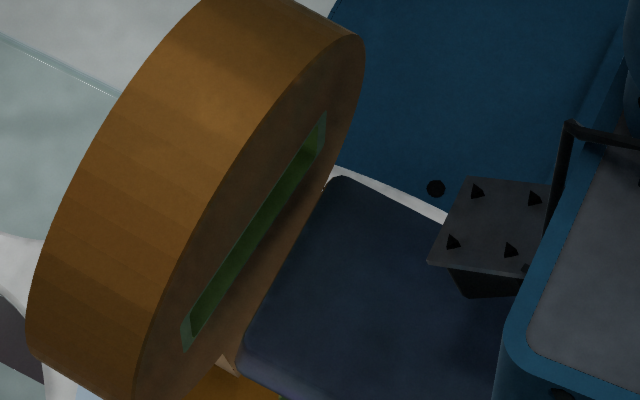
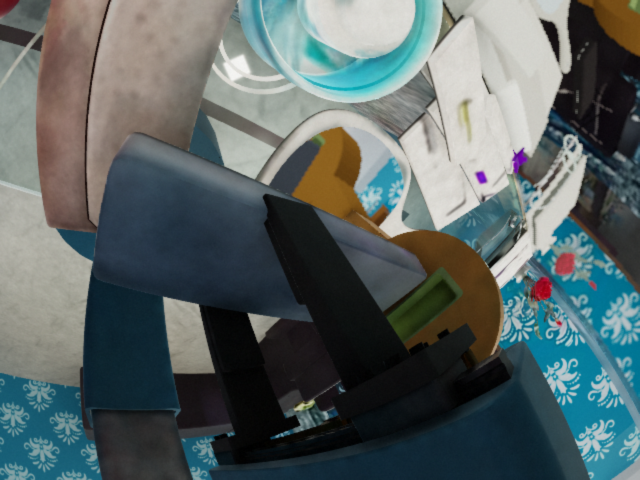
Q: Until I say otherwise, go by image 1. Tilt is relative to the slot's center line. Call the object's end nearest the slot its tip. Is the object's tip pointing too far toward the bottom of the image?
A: Yes
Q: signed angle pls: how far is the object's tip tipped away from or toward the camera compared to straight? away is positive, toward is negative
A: -7.1°
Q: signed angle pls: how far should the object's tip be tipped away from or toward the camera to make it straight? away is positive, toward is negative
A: +7.1°
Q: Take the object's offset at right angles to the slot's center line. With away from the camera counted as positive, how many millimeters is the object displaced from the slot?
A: 20.7 mm
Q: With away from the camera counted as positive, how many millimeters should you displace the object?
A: -20.7 mm
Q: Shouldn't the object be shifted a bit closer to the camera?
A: Yes
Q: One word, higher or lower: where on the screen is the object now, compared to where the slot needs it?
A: lower
